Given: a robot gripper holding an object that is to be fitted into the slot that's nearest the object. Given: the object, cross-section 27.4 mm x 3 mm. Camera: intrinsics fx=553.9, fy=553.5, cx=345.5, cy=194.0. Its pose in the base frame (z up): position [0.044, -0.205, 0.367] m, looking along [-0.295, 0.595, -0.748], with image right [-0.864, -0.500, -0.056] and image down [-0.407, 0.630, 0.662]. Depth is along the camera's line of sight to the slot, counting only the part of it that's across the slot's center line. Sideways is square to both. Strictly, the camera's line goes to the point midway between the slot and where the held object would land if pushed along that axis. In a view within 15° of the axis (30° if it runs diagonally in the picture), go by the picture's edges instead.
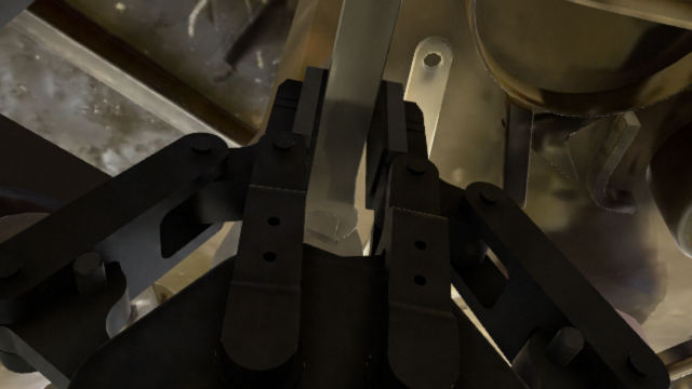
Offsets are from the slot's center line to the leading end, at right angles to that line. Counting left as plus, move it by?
4.0 mm

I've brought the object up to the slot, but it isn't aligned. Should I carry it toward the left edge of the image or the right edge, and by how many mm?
The left edge, 4.0 mm

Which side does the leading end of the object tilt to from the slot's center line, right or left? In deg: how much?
right, 16°

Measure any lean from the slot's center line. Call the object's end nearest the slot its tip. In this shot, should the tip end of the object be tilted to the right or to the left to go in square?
It should be tilted to the left.

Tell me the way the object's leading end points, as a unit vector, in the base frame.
[-0.33, 0.94, -0.07]

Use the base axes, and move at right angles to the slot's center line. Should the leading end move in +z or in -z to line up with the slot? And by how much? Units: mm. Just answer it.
-z, 4.9 mm

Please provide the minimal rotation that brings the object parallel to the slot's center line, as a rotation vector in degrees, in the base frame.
[4, 0, -19]

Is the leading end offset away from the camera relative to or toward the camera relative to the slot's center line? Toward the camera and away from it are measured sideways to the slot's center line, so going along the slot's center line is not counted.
toward

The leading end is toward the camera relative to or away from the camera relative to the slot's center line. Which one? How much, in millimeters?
toward, 3.7 mm

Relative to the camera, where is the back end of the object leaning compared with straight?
Toward the camera

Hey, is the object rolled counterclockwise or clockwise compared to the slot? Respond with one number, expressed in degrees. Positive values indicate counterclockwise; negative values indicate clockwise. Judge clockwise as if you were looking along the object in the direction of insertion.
-1

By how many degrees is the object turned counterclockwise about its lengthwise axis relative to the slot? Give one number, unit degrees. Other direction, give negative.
-1

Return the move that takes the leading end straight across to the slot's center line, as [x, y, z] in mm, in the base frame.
[2.4, 0.0, -4.9]
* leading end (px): (318,234)
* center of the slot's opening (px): (307,231)
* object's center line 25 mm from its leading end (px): (328,191)
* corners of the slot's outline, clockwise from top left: (276,215), (338,240), (337,247), (275,222)
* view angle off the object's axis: 40°
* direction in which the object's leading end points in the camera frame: [-0.18, 0.68, 0.71]
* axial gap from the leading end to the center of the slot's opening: 5.6 mm
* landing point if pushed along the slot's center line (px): (311,242)
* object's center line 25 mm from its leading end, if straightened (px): (349,194)
